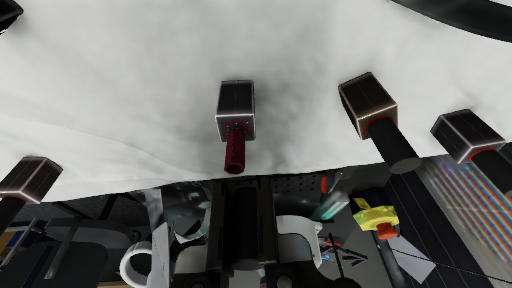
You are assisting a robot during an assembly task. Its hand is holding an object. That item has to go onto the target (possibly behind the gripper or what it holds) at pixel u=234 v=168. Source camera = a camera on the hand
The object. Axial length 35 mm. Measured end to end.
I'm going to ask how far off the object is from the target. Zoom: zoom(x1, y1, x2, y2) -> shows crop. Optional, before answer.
zoom(130, 100, 310, 280)
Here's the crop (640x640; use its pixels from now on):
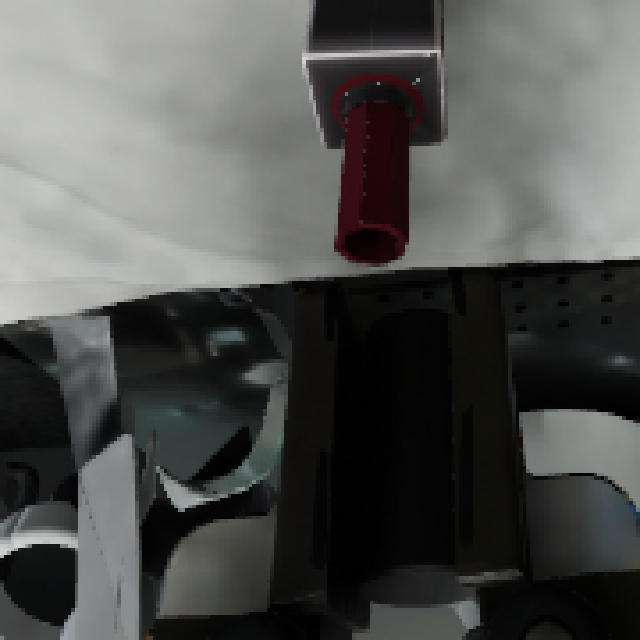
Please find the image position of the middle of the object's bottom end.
(418, 337)
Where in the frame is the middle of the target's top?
(371, 245)
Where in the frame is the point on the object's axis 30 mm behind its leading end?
(422, 546)
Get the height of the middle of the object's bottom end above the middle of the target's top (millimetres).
15.3 mm
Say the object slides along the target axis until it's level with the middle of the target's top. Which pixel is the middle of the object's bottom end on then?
(417, 255)
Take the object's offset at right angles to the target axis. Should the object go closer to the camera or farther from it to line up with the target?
Closer
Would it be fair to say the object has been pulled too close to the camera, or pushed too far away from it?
pushed
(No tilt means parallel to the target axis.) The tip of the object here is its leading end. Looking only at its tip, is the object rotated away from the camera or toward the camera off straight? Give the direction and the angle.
Away from the camera, 3.6°
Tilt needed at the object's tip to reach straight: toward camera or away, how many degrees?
Toward, 3.6°
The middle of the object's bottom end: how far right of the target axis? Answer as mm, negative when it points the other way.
7.8
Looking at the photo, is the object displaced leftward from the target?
No
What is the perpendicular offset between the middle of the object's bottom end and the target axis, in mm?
8.4 mm
